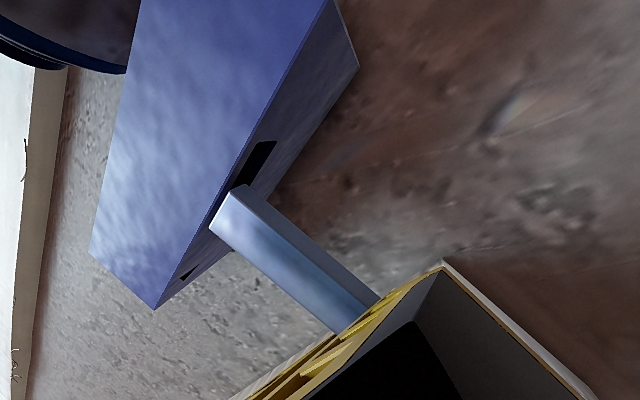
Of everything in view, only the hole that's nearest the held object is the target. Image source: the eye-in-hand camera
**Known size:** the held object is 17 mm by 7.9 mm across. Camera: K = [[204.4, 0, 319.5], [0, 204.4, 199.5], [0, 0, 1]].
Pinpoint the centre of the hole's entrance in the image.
[252, 168]
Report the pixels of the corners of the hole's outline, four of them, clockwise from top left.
[257, 142], [278, 140], [248, 188], [224, 198]
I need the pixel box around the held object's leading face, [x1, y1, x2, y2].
[206, 181, 245, 228]
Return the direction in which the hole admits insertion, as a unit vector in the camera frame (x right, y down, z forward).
[-0.75, -0.66, 0.01]
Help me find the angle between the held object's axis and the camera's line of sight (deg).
73.7
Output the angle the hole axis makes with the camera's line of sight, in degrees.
70.0
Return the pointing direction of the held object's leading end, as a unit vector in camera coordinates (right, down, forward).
[-0.76, -0.65, -0.02]
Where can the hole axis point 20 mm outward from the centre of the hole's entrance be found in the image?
[301, 212]
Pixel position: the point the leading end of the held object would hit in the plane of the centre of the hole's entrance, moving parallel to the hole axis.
[223, 202]
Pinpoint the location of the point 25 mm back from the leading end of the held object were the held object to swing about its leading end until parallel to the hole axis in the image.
[287, 259]
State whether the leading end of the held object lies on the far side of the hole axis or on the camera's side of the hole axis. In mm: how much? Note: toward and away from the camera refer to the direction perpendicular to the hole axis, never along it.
3.2 mm to the far side
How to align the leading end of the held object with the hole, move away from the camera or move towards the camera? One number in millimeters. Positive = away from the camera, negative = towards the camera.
-3.2
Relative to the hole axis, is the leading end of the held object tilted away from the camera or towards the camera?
Towards
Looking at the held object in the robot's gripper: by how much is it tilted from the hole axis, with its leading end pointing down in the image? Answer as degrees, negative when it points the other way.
+1.2
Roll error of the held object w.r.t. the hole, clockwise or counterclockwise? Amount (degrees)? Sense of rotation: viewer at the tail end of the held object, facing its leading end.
1.0° counterclockwise
